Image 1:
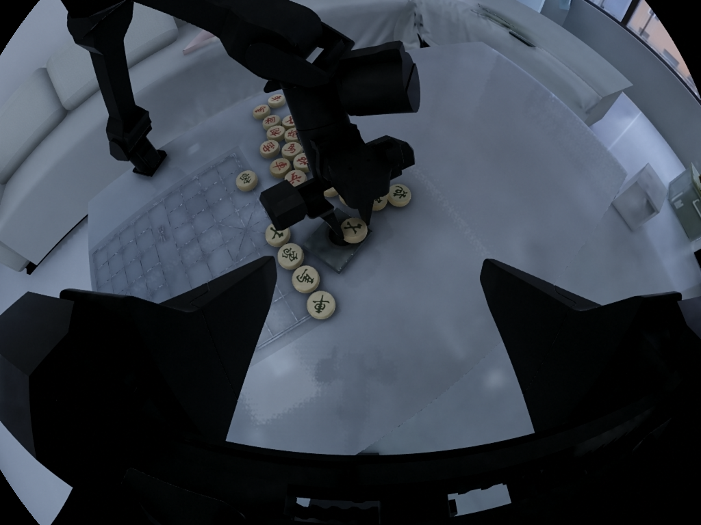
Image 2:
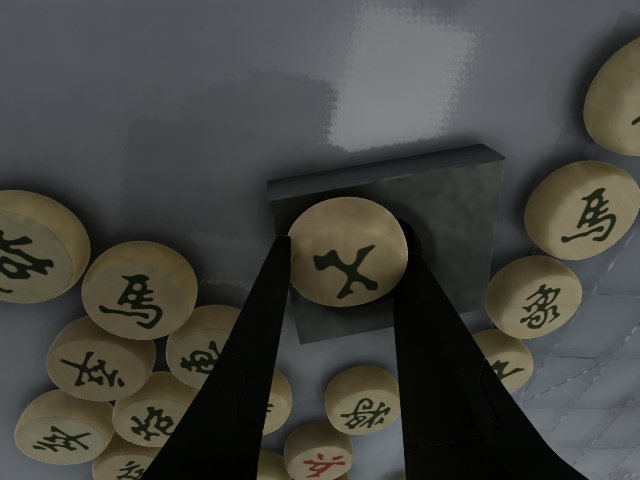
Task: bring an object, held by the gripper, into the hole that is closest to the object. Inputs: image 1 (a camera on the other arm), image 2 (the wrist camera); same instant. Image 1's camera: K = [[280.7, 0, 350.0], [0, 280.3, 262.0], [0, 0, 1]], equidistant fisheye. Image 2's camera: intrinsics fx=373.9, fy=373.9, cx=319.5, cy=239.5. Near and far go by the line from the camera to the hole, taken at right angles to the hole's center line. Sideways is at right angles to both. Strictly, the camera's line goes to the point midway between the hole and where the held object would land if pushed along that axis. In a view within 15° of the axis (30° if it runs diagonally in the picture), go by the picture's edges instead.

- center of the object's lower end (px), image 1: x=354, y=233
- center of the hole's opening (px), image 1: x=342, y=233
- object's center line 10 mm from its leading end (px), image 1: x=353, y=228
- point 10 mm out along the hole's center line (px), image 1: x=342, y=230
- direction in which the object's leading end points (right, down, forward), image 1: [0.11, 0.53, 0.84]
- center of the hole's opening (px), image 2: x=367, y=263
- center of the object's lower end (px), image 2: x=342, y=240
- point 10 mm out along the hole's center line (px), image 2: x=375, y=281
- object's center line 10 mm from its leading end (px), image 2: x=346, y=263
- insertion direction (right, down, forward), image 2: [-0.13, -0.51, 0.85]
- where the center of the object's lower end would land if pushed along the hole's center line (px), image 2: x=340, y=232
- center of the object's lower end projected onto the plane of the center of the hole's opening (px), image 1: x=354, y=234
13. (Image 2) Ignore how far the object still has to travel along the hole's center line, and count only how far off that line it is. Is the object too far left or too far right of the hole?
left
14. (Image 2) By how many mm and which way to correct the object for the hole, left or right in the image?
4.7 mm right
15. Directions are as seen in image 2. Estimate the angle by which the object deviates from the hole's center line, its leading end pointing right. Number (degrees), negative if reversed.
8
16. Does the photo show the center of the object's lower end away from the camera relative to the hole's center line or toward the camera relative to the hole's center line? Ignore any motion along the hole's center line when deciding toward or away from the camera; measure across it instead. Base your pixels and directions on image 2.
toward
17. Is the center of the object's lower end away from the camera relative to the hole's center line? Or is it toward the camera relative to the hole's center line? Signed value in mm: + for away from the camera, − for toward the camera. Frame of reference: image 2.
-15.7
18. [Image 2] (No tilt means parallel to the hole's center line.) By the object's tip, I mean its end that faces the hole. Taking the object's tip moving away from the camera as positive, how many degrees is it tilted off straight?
-10°
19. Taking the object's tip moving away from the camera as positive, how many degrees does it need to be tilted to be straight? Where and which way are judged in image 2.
10°
